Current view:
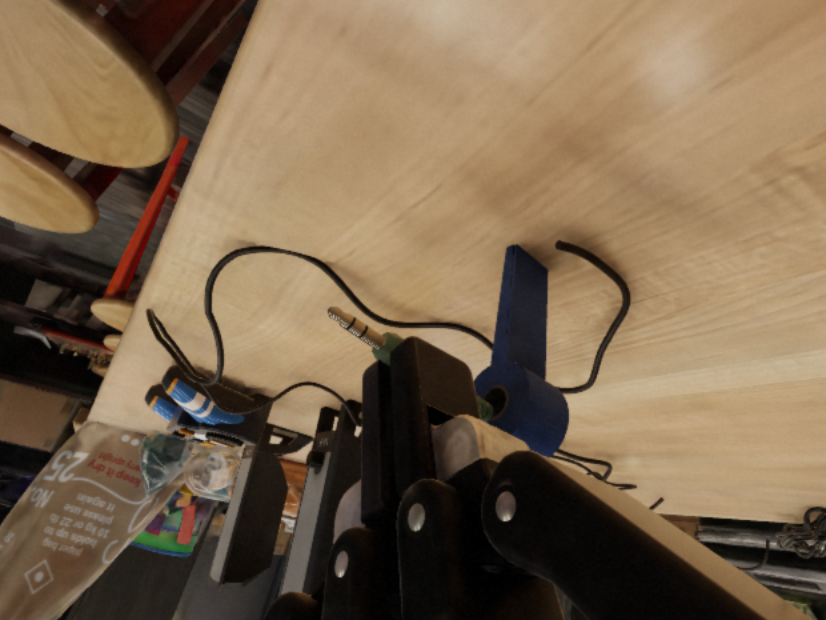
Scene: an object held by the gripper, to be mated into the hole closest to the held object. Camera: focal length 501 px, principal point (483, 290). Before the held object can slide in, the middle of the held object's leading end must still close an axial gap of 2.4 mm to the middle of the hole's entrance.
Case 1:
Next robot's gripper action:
Tilt the object's tail end 6° toward the bottom of the picture and 8° nearer to the camera, pivoting on its leading end. Move the object 3.9 mm toward the top of the picture and 1.7 mm further from the camera. Then push it straight in.
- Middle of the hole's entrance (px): (494, 402)
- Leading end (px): (486, 414)
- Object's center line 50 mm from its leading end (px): (332, 311)
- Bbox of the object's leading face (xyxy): [478, 404, 493, 424]
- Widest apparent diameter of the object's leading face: 22 px
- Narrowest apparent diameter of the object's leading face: 12 px
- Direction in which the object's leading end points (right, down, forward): [0.69, 0.57, 0.45]
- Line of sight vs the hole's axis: 47°
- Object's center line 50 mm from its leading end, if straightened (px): (328, 338)
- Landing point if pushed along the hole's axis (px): (491, 417)
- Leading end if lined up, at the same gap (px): (488, 399)
